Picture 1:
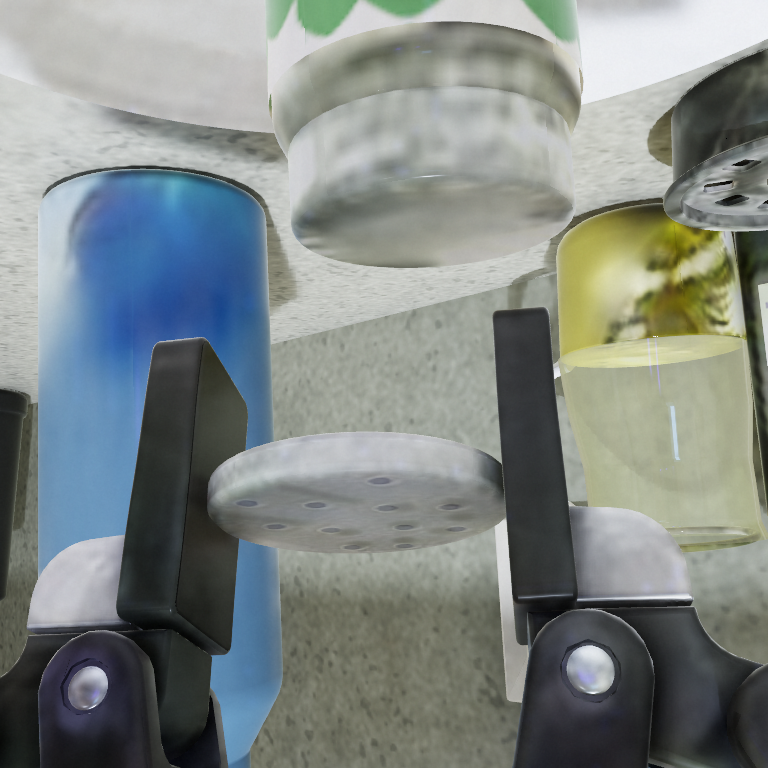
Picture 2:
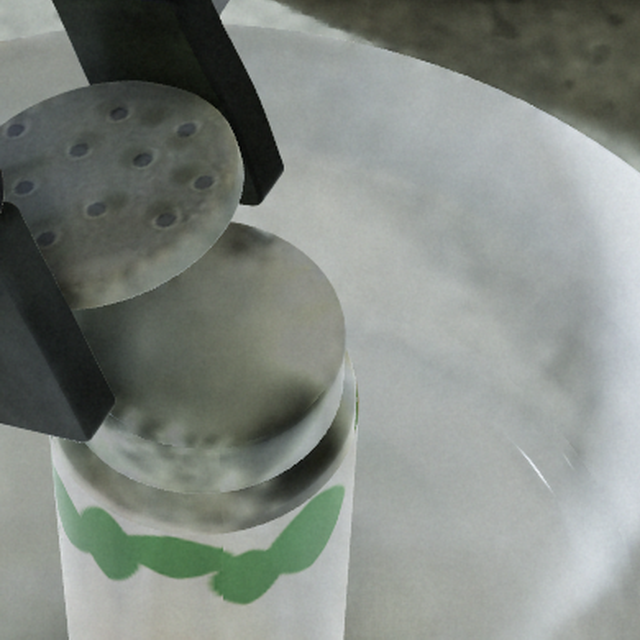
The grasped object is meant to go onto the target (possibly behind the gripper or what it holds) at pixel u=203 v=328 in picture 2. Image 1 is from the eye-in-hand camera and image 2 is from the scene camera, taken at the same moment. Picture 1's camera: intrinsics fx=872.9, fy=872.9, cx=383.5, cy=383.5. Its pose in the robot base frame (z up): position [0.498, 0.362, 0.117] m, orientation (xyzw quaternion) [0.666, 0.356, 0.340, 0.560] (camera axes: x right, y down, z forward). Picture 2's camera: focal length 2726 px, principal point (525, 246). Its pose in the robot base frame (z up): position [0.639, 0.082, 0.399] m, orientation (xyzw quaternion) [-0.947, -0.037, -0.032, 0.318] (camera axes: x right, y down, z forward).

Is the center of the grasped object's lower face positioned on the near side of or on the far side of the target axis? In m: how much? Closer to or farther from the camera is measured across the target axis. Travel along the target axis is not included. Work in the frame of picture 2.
near side, 0.0048 m
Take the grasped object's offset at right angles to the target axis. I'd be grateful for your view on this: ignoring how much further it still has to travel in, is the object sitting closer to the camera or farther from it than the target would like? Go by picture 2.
closer
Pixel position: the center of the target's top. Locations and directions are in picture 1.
(433, 231)
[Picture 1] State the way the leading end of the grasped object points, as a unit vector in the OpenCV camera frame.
[-0.03, -0.91, 0.41]
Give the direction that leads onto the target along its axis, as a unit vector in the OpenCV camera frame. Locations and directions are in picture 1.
[-0.05, -0.99, 0.14]
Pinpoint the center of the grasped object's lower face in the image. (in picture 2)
(100, 205)
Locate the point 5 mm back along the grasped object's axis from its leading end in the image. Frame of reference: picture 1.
(360, 519)
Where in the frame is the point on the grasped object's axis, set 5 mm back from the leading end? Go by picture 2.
(89, 178)
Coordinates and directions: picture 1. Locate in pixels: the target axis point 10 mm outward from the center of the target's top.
(437, 298)
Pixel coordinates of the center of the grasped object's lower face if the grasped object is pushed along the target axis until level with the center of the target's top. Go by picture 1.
(346, 220)
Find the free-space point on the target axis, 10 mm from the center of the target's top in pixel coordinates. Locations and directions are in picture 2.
(202, 287)
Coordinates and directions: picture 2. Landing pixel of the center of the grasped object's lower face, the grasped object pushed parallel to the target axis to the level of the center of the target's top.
(110, 360)
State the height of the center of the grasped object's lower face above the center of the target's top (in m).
0.0358 m
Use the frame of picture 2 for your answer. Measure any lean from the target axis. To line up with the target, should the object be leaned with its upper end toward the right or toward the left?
Its upper end should be leaned toward the right.
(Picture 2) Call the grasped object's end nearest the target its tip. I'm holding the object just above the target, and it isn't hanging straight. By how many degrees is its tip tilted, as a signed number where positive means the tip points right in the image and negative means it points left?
13°
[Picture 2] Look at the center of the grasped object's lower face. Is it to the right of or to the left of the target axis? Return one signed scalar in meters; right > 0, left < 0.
-0.0133
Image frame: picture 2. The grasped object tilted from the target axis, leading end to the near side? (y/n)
yes
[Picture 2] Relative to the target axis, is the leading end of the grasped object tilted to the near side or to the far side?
near side
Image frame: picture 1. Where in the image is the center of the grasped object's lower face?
(359, 482)
